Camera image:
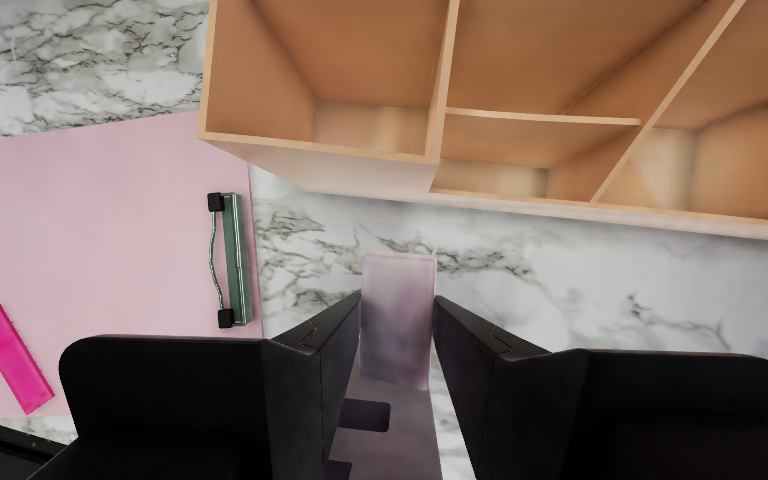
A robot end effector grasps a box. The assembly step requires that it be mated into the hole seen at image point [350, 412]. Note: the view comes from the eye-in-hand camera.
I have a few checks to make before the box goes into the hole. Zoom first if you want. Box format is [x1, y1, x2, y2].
[280, 190, 560, 470]
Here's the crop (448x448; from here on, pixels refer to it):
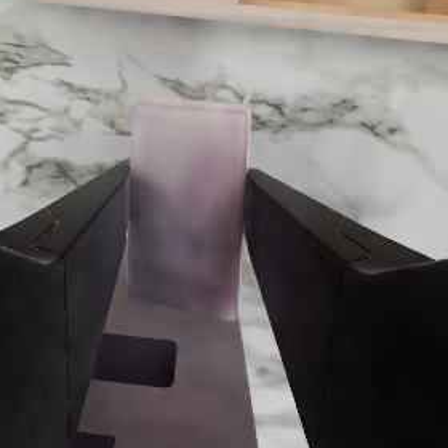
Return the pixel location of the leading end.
(183, 297)
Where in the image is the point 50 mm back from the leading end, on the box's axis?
(192, 118)
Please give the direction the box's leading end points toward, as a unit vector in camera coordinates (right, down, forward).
[-0.04, 1.00, 0.09]
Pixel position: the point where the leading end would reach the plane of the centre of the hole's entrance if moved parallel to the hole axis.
(182, 338)
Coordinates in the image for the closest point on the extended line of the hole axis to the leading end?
(114, 311)
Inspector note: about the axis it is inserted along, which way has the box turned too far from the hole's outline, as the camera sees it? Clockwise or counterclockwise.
clockwise
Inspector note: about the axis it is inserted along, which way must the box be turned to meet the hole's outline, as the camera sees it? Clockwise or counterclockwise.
counterclockwise
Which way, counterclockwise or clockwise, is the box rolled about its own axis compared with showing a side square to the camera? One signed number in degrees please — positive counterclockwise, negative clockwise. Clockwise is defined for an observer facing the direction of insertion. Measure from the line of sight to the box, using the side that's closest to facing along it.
-11
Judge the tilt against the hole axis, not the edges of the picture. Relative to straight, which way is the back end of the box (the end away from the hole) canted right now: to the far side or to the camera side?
Camera side
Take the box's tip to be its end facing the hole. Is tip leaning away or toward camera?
away
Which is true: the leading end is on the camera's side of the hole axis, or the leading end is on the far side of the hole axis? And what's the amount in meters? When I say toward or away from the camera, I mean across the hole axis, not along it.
Far side, 0.008 m
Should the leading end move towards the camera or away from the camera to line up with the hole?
Towards
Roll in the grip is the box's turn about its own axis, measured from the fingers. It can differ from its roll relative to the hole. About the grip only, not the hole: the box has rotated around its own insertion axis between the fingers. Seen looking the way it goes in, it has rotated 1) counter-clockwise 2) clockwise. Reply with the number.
2
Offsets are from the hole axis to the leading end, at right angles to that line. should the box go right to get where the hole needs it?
no
